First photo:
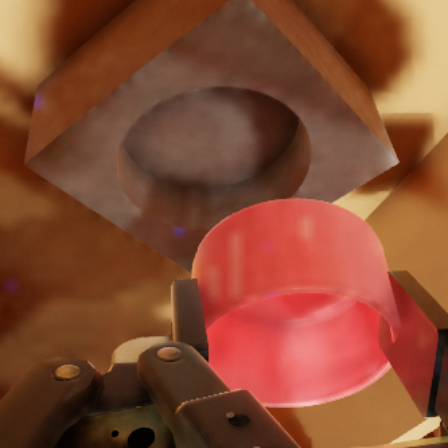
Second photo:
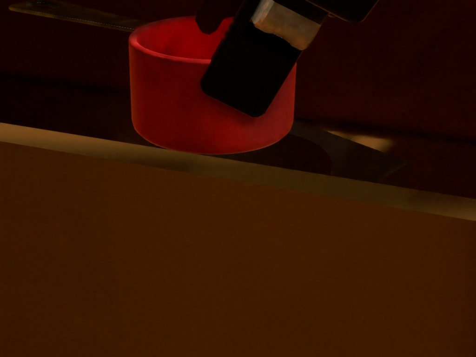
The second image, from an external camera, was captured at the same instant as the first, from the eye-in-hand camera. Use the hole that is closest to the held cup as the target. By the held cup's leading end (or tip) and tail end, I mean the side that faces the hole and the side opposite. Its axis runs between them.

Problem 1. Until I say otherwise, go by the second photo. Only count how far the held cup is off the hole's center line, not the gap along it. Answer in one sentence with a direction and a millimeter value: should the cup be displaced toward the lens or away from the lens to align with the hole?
It should be displaced 19 mm away from the lens.
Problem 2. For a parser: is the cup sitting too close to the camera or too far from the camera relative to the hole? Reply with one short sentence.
It is too close to the camera.
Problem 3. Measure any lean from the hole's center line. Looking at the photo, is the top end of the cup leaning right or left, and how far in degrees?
Right, 2.9°
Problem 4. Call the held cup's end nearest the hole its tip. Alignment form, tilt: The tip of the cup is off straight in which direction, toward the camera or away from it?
The tip is off straight by 5.6° toward the camera.
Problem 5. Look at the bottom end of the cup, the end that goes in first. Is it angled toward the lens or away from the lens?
toward
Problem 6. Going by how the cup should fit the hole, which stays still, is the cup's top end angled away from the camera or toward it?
The top end is angled 5.6 degrees away from the camera.
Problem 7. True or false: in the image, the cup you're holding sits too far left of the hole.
True
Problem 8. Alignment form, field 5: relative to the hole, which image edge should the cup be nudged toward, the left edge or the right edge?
Right edge
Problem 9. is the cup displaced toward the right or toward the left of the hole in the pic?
toward the left
